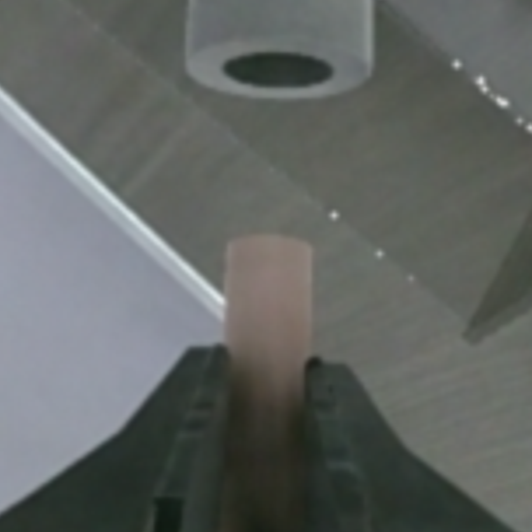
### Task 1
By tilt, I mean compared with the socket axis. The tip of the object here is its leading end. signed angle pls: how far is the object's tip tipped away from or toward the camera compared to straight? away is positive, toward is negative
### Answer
+8°
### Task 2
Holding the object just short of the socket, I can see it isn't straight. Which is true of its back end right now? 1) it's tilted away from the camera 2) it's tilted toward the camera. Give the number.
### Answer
2
